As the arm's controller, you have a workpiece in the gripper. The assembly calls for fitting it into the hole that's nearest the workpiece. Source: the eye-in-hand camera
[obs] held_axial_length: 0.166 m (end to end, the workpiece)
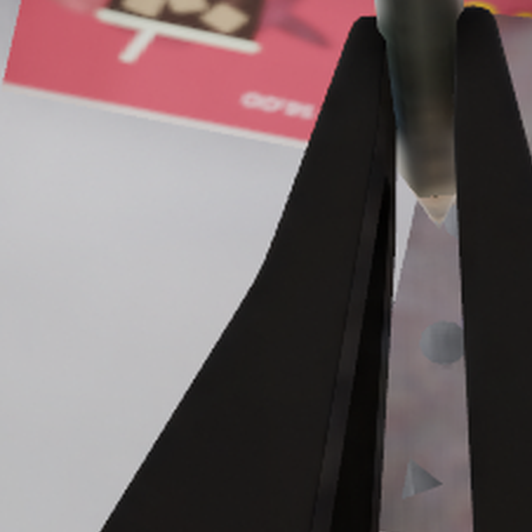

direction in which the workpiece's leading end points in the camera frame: [0.07, 0.54, 0.84]
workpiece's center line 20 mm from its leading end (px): x=432, y=151

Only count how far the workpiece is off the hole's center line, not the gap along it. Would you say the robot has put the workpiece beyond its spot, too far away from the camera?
Yes

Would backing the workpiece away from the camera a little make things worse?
Yes
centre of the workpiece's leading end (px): x=439, y=229
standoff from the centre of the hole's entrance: 19.2 mm

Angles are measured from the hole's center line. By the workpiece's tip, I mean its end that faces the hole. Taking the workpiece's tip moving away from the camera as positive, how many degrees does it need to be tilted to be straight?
-6°

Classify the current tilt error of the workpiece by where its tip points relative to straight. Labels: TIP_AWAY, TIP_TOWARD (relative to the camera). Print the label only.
TIP_AWAY
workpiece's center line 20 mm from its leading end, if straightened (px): x=432, y=135
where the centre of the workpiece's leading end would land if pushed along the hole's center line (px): x=444, y=305
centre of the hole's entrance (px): x=443, y=342
